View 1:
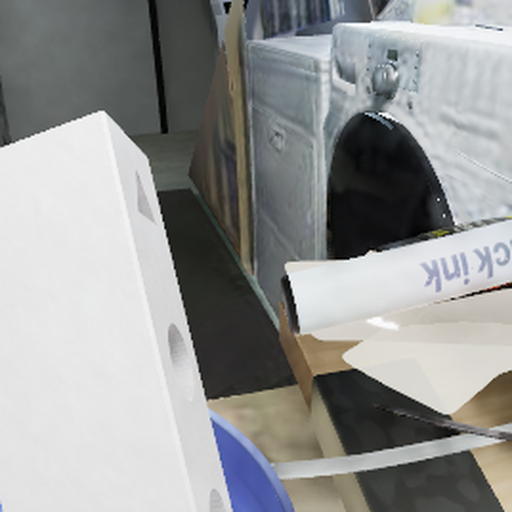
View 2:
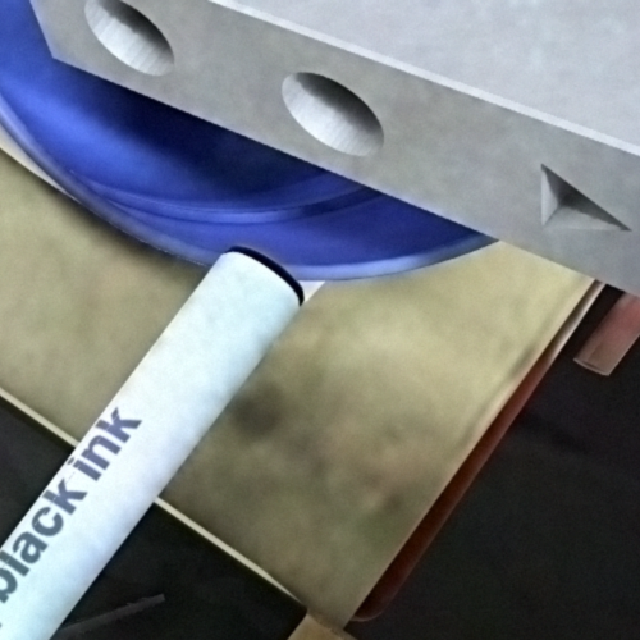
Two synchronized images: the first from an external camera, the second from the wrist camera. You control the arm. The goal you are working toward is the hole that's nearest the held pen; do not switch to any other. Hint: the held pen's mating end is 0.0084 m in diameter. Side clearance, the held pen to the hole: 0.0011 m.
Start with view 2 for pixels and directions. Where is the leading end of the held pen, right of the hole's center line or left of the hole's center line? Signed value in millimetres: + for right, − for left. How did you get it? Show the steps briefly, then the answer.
Leading end at [269, 270], hole at [332, 114]
Gap along the axis ≈ 15.3 mm
Pushed straight in, it lands at [369, 138]
Its miss has a component of 44.0 px right
Scale that way ≈ 11.13 px/mm
Offset = 44.0 / 11.13 = 4.0 mm
Answer: 4.0
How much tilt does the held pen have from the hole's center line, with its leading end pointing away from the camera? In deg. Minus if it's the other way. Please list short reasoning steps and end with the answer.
If it were straight, the held pen would be seen about 68° from end-on
It's seen about 75° from end-on
Its tail end leans 75 - 68 = 7° away from the camera, so its leading end points toward the camera
Answer: -7
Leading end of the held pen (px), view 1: [286, 306]
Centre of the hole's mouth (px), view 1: [181, 361]
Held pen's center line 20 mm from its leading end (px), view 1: [426, 272]
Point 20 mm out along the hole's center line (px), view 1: [327, 322]
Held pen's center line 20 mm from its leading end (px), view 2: [133, 450]
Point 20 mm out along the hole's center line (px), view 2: [200, 287]
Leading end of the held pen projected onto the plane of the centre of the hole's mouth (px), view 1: [177, 335]
